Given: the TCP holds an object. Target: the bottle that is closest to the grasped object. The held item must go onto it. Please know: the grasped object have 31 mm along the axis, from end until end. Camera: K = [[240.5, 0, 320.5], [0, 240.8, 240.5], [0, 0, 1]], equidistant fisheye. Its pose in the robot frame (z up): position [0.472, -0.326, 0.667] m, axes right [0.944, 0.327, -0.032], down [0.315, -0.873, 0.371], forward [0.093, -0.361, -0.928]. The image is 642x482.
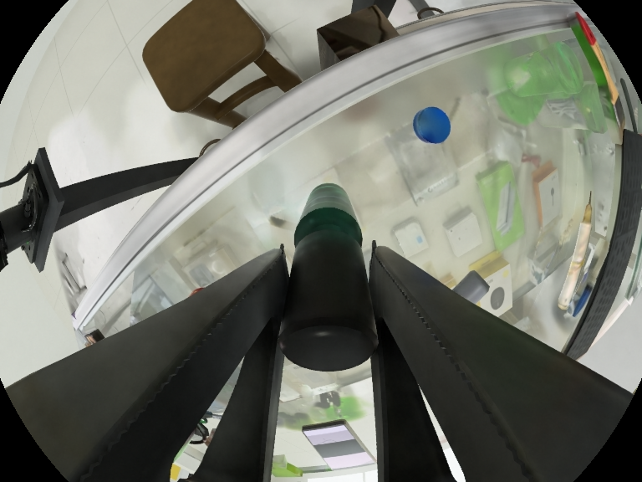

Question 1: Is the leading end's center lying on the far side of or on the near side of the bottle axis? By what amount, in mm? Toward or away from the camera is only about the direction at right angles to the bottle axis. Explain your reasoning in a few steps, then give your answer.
Leading end at (328, 259), bottle at (328, 247)
Gap along the axis ≈ 20.5 mm
Pushed straight on, it lands at (328, 235)
Its miss has a component of 12.0 px to the near side
Scale that way ≈ 2.43 px/mm
Offset = 12.0 / 2.43 = 4.9 mm
Final answer: 4.9 mm to the near side
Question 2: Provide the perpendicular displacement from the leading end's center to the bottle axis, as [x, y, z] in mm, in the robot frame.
[1.5, -4.7, 0.0]
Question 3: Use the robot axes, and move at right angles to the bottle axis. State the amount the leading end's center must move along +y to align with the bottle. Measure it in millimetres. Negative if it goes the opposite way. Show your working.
Move right ≈ -0.2 mm, along [0.94, 0.33, 0.00]
Move to the far side ≈ 4.9 mm, along [0.33, -0.94, 0.00]
y: -0.2 × 0.33 + 4.9 × -0.94 = -4.7 mm
Final answer: -4.7
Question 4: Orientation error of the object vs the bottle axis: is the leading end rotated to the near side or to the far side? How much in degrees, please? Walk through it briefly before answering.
If it were straight, the object would be seen about 26° from end-on
It's seen about 38° from end-on
Its rear end leans 38 - 26 = 12° to the far side, so its leading end points to the near side
Final answer: 12° to the near side
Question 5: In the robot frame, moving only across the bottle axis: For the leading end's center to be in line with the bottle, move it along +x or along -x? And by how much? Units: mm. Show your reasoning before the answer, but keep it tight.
Move right ≈ -0.2 mm, along [0.94, 0.33, 0.00]
Move to the far side ≈ 4.9 mm, along [0.33, -0.94, 0.00]
x: -0.2 × 0.94 + 4.9 × 0.33 = 1.4 mm
Final answer: 1.4 mm +x
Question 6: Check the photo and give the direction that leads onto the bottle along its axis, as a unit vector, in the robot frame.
[0.00, 0.00, -1.00]
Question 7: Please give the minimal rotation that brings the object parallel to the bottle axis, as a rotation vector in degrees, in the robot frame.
[-11, -4, 0]
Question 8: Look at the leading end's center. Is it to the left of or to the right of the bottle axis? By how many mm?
0.2 mm right
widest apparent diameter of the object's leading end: 70 px
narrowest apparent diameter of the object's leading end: 55 px
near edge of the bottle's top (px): (328, 222)
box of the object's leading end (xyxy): [293, 229, 363, 284]
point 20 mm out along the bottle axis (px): (327, 273)
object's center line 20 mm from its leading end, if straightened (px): (328, 298)
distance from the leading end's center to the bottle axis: 4.9 mm
